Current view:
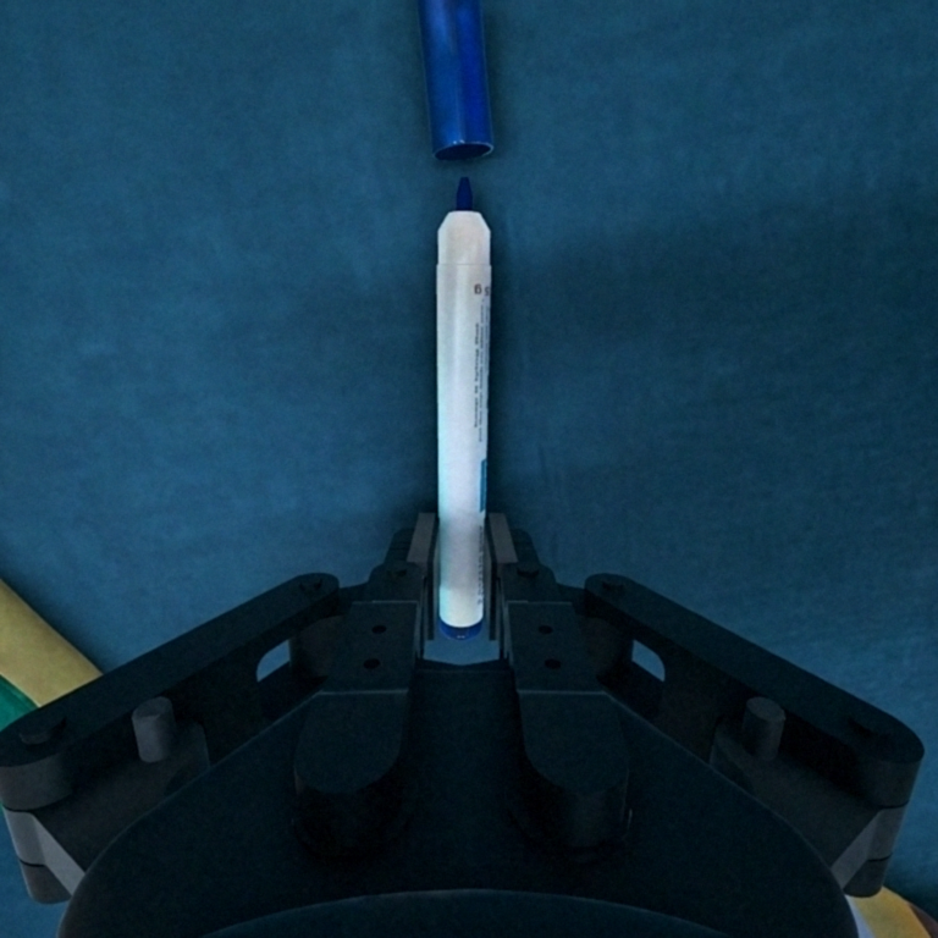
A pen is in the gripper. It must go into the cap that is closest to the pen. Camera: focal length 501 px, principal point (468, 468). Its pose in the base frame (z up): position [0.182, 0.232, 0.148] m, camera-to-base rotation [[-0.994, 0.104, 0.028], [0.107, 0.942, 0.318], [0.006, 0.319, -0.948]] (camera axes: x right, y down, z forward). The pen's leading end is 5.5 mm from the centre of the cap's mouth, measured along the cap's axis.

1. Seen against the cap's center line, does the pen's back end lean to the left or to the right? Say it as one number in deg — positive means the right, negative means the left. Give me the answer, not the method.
-6.8
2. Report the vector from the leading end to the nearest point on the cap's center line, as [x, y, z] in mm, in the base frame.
[-0.2, 0.0, -0.1]
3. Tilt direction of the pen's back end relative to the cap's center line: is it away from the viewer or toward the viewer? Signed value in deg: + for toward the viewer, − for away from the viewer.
0.3
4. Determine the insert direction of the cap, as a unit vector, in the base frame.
[0.00, -1.00, 0.00]
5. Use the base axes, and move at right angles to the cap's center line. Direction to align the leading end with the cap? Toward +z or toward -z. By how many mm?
0 mm
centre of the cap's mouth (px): (462, 152)
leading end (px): (464, 177)
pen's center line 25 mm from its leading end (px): (463, 285)
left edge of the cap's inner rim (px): (434, 156)
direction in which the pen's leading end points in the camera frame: [0.01, -0.95, -0.32]
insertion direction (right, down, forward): [-0.11, -0.94, -0.32]
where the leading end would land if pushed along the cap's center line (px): (462, 152)
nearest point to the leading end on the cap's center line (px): (465, 177)
